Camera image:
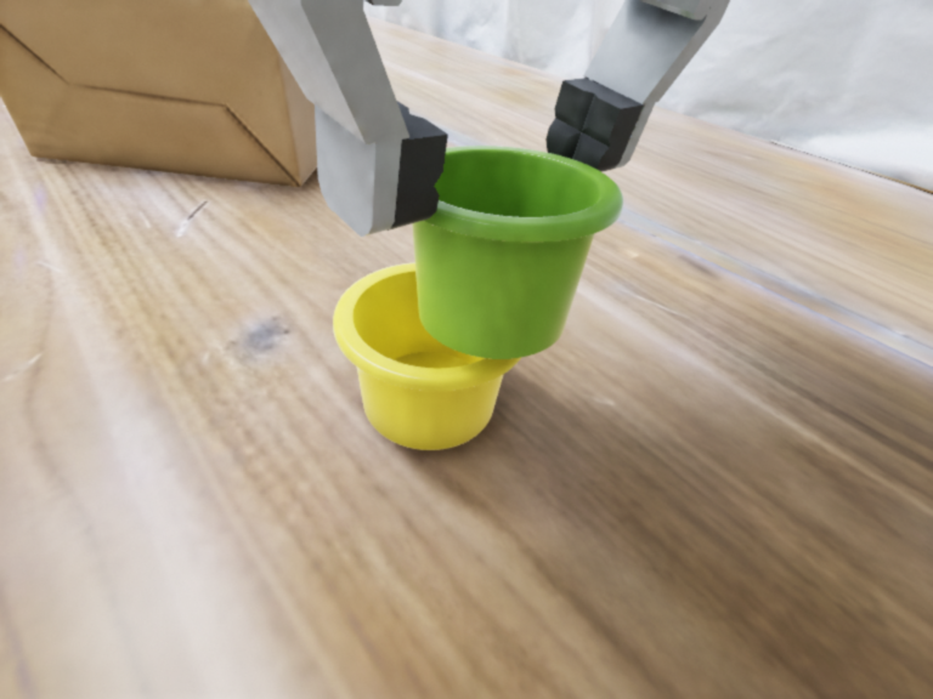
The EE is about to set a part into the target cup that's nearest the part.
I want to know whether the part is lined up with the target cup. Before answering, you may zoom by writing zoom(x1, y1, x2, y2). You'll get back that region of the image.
zoom(220, 60, 660, 500)
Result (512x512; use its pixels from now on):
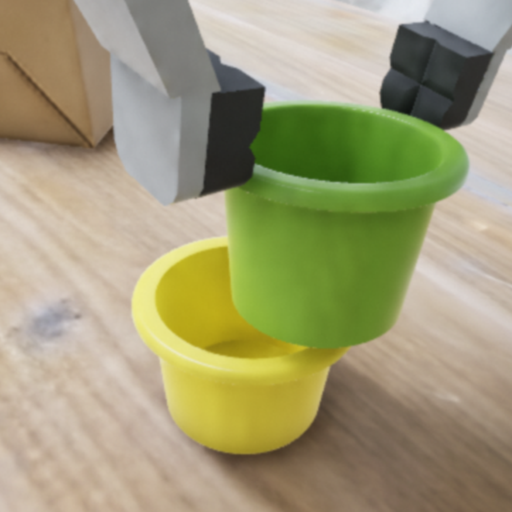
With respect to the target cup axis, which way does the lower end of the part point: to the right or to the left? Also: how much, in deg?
Right, 1.7 deg
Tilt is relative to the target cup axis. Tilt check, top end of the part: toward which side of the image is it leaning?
Left
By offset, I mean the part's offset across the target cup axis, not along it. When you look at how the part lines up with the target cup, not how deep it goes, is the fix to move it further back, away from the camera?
Yes
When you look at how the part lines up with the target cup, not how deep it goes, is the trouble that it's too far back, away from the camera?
No
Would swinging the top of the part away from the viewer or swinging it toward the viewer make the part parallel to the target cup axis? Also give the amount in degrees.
Toward, 2.5 deg
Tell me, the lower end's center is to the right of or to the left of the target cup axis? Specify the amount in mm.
Right, 15.8 mm
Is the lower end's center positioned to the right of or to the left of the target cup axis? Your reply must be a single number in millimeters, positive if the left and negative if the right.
-15.8
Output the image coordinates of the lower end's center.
(316, 295)
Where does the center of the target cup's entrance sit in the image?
(249, 293)
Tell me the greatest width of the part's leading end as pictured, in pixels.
170 px
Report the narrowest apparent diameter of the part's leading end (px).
96 px
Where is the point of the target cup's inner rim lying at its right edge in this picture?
(341, 303)
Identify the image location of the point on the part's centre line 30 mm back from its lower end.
(331, 170)
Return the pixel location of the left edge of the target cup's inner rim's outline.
(156, 283)
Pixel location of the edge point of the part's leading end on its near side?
(315, 349)
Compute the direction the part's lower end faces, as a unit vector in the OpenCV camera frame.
[-0.06, 0.78, 0.63]
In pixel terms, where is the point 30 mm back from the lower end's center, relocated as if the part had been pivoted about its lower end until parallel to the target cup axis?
(335, 173)
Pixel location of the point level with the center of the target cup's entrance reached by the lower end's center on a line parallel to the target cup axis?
(314, 309)
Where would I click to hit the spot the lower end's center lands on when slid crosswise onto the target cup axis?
(250, 279)
